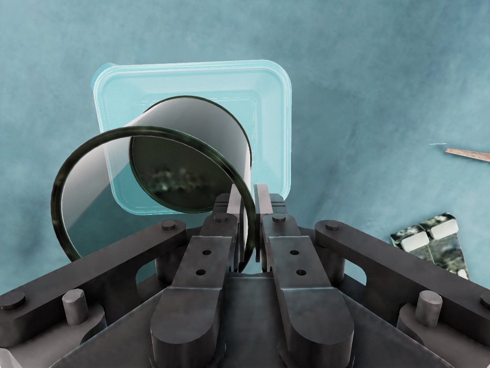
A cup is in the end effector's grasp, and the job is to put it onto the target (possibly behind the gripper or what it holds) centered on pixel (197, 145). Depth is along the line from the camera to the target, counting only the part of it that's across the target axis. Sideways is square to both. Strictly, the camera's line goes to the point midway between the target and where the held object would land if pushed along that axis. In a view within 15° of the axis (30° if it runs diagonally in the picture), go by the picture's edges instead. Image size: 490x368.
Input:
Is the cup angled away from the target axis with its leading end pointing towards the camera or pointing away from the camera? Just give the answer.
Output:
towards
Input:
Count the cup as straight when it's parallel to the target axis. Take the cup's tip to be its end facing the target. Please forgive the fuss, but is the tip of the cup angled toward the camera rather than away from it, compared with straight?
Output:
Yes
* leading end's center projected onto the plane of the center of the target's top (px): x=194, y=150
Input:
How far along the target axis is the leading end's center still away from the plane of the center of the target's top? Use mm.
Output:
Hard to tell when looking along the axis: roughly 0 to 26 mm. A side view would help.
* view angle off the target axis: 15°
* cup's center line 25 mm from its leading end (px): x=183, y=170
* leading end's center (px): x=190, y=157
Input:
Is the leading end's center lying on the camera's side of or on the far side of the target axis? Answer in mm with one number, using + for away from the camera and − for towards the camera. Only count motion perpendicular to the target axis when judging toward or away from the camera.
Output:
5
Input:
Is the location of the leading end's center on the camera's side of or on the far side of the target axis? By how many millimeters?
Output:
5 mm to the far side
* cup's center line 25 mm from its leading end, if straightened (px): x=185, y=168
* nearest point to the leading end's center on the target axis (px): x=193, y=152
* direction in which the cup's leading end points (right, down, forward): [0.02, -0.40, 0.92]
